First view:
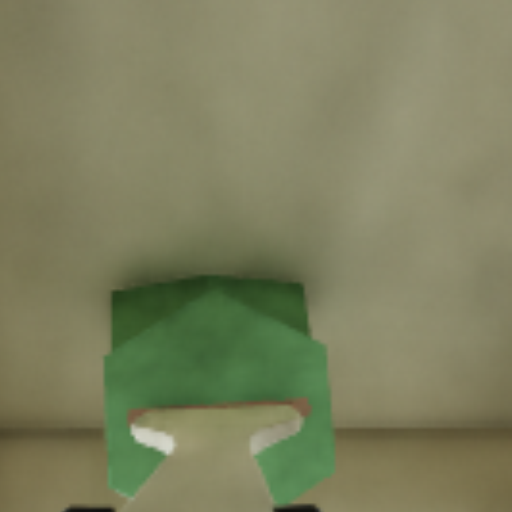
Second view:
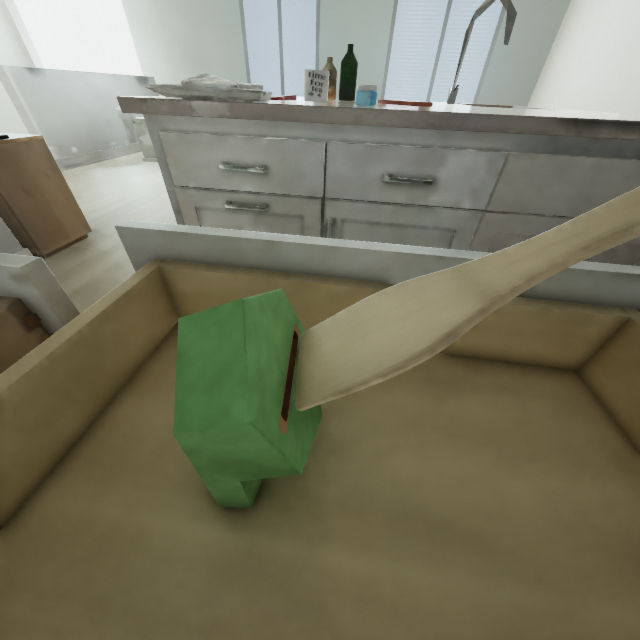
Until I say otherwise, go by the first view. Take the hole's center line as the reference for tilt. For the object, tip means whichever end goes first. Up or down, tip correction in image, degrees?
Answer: Down 12°
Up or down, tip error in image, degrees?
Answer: Up 12°
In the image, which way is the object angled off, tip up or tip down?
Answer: Tip up
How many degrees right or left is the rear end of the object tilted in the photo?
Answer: 2° left.
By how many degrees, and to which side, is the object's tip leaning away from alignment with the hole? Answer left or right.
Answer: 2 degrees, right
